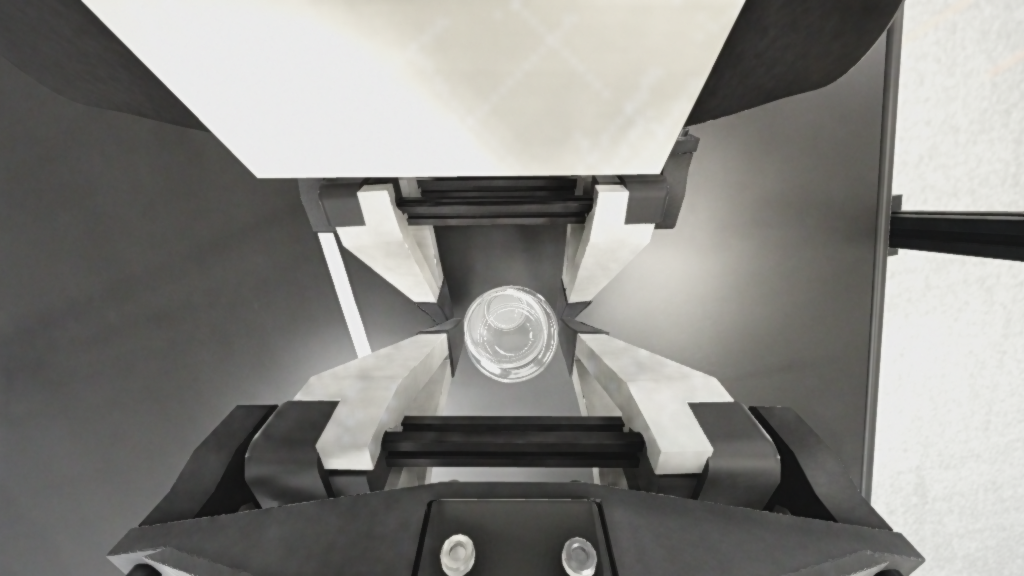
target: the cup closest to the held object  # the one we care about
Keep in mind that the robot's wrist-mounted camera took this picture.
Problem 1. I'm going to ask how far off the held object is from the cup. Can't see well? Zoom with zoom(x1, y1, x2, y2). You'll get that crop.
zoom(450, 210, 630, 390)
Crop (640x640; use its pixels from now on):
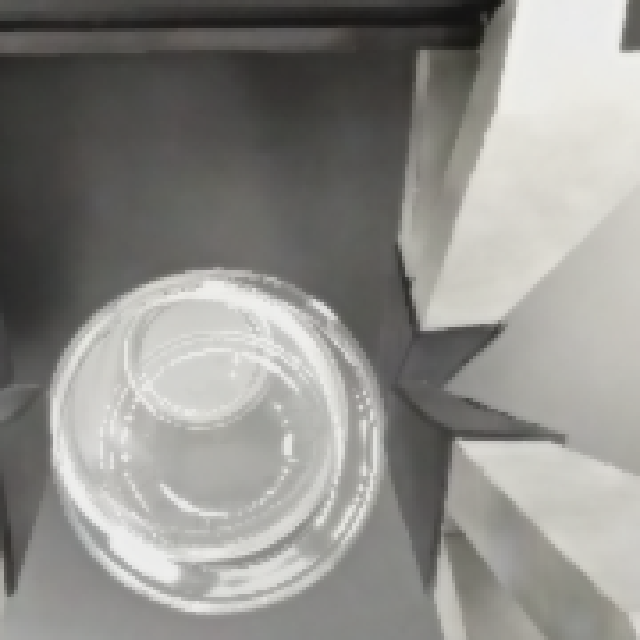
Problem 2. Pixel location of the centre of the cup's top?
(197, 426)
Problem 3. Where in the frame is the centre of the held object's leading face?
(218, 440)
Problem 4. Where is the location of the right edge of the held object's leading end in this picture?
(390, 438)
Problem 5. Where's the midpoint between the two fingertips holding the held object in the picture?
(218, 446)
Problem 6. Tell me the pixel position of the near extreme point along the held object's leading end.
(217, 268)
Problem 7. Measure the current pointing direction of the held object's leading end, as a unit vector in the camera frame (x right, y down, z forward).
[0.00, -0.01, 1.00]
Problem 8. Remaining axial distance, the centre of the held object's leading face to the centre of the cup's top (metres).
0.0057 m
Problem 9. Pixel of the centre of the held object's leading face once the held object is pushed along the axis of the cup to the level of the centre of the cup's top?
(218, 426)
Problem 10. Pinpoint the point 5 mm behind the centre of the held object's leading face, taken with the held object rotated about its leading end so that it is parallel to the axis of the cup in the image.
(219, 453)
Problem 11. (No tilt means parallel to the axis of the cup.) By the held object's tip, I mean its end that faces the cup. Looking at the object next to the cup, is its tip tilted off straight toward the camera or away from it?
Its tip is tilted off away from the camera.
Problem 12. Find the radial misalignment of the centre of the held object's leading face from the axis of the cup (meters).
0.0030
